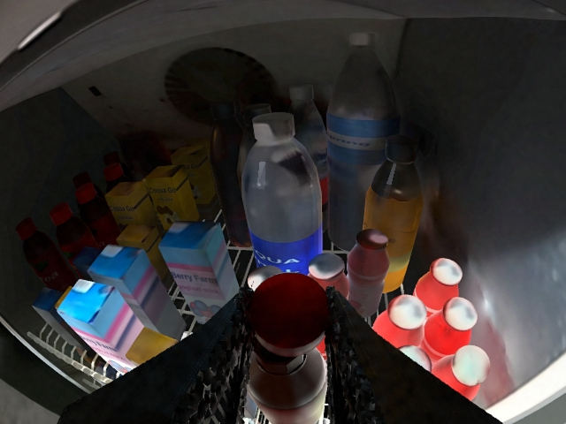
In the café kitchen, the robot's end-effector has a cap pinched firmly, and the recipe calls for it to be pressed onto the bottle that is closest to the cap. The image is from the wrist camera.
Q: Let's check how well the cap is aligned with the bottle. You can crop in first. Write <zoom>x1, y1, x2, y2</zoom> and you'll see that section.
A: <zoom>240, 260, 370, 390</zoom>
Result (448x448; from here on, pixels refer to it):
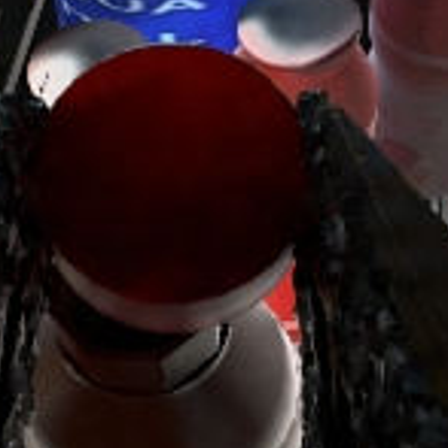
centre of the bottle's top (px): (133, 284)
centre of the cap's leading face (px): (174, 204)
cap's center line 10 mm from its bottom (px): (172, 181)
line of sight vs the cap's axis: 14°
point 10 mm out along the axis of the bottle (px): (125, 249)
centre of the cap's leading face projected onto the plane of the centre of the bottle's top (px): (186, 295)
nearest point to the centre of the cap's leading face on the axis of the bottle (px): (111, 192)
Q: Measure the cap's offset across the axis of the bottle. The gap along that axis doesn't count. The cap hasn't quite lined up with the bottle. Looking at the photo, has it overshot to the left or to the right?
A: It has overshot to the right.
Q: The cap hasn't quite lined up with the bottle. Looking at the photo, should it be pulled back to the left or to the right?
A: It should be pulled back to the left.
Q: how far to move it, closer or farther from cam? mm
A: farther, 3.2 mm
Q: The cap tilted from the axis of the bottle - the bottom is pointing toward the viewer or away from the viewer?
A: away
